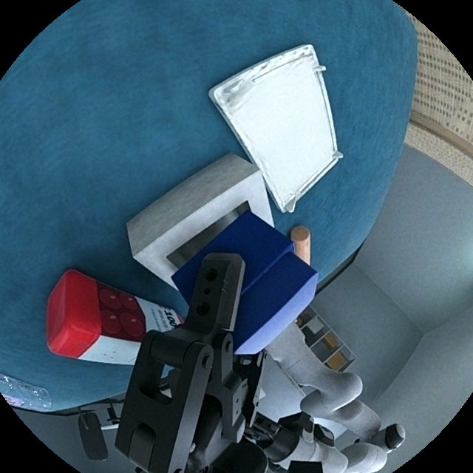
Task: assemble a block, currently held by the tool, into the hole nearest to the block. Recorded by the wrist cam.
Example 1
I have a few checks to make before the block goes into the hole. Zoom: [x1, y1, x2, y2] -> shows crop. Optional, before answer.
[120, 140, 320, 340]
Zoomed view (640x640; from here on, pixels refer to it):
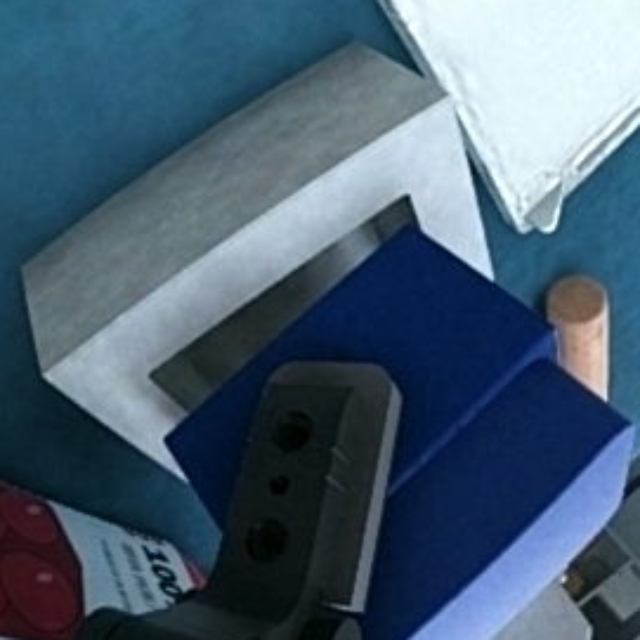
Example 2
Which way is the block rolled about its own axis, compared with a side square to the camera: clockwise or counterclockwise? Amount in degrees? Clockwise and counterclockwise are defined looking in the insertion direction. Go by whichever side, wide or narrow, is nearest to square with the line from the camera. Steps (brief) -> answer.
Across its leading end, its midline runs from [239, 492] to [443, 307]
Square to the camera, that would run from [242, 494] to [442, 304]
So it's rolled about 3° clockwise
Answer: Clockwise, 3°
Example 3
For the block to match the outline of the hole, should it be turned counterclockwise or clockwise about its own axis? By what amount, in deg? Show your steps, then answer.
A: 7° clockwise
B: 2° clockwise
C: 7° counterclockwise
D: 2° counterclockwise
Across its leading end, its midline runs from [239, 492] to [443, 307]
Matched to the hole, that would run from [237, 490] to [444, 310]
So it's rolled about 2° counterclockwise
Answer: B
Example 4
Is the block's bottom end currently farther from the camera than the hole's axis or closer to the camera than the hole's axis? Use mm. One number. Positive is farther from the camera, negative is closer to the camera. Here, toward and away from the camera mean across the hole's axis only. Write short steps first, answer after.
Leading end at [342, 399], hole at [331, 363]
Gap along the axis ≈ 10.1 mm
Pushed straight in, it lands at [322, 370]
Its miss has a component of 0.9 px farther from the camera
Scale that way ≈ 2.51 px/mm
Offset = 0.9 / 2.51 = 0.4 mm
Answer: 0.4
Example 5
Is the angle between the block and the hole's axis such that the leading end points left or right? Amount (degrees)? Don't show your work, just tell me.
Left, 7°
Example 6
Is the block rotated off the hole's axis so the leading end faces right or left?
Left
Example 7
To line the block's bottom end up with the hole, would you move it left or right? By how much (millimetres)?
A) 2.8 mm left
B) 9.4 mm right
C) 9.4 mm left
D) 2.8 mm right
D
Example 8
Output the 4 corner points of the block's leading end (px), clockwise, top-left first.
[159, 439], [408, 219], [467, 370], [296, 527]
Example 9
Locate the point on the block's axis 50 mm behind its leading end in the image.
[496, 555]
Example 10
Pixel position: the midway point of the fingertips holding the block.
[395, 453]
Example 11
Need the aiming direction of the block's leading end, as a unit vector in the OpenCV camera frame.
[-0.61, -0.53, 0.59]
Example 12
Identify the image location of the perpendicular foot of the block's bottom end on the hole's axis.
[352, 391]
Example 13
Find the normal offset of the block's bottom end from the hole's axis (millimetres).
2.9 mm
